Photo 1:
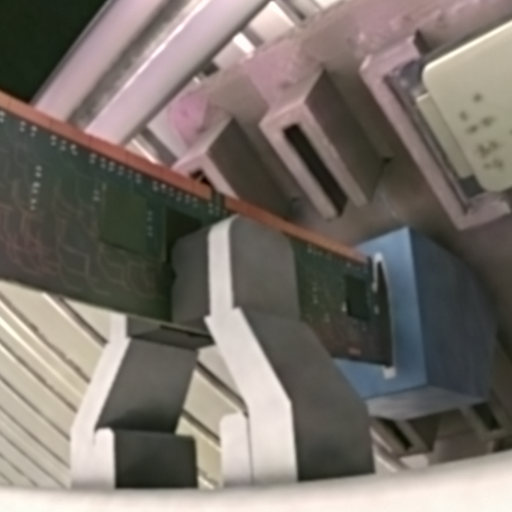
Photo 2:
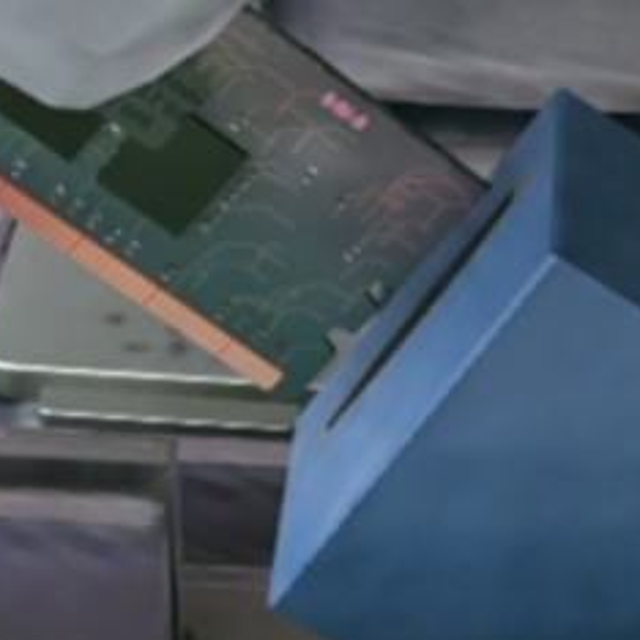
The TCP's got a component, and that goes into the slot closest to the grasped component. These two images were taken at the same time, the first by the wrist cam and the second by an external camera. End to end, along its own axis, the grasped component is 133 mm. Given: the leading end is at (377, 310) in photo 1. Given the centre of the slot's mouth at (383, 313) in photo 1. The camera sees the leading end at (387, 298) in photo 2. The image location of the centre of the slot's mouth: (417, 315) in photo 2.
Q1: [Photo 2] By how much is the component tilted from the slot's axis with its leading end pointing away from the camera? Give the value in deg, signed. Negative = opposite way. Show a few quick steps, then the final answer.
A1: If it were straight, the component would be seen about 76° from end-on
It's seen about 74° from end-on
Its tail end leans 76 - 74 = 2° toward the camera, so its leading end points away from the camera
Final answer: 2
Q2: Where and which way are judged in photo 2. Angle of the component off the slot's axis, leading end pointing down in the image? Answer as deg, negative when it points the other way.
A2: 4
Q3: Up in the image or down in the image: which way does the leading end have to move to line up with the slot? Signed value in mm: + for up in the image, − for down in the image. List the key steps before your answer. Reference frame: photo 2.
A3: Leading end at (387, 298), slot at (417, 315)
Gap along the axis ≈ 3.3 mm
Pushed straight in, it lands at (416, 315)
Its miss has a component of 0.8 px down in the image
Scale that way ≈ 10.7 px/mm
Offset = 0.8 / 10.7 = 0.1 mm
Final answer: 0.1
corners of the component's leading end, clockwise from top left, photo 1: (368, 258), (372, 257), (386, 364), (382, 365)
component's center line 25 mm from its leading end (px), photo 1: (323, 295)
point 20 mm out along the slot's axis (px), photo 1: (342, 295)
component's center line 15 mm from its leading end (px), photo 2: (258, 206)
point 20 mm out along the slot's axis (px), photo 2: (235, 204)
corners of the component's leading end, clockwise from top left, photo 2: (491, 184), (490, 191), (288, 406), (290, 399)
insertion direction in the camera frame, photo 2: [0.82, 0.47, 0.33]
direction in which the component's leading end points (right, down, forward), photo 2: [0.77, 0.52, 0.37]
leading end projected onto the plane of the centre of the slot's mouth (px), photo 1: (383, 313)
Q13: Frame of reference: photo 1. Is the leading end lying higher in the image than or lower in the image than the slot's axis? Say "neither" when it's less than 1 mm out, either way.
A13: neither
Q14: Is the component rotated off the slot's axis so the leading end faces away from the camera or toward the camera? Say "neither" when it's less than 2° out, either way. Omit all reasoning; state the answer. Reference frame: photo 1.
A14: away
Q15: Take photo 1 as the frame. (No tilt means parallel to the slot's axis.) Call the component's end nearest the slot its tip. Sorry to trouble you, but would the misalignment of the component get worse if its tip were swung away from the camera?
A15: Yes
